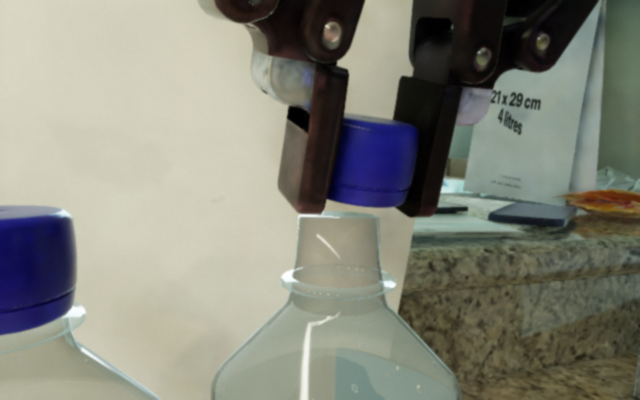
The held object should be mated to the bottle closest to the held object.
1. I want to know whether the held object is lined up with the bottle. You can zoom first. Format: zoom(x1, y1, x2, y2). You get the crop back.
zoom(230, 60, 440, 270)
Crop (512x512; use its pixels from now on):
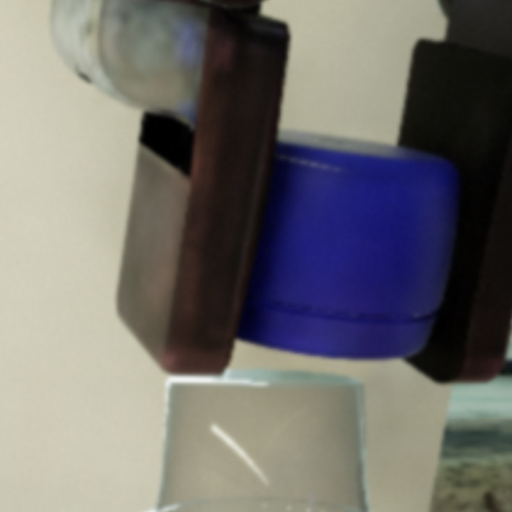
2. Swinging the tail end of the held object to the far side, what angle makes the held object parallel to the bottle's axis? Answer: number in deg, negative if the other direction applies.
8
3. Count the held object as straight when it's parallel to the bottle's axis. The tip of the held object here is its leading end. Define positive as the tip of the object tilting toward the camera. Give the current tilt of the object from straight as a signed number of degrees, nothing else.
-8
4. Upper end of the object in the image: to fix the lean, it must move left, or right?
left
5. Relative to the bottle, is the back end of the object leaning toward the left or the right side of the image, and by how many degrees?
Toward the right side, 7 degrees
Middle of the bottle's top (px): (266, 380)
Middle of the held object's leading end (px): (305, 327)
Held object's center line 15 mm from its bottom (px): (325, 201)
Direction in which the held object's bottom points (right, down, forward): [-0.14, 0.96, 0.24]
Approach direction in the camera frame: [-0.02, 0.99, 0.10]
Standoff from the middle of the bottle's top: 6.1 mm
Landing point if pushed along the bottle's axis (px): (304, 378)
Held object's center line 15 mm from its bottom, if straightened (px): (308, 199)
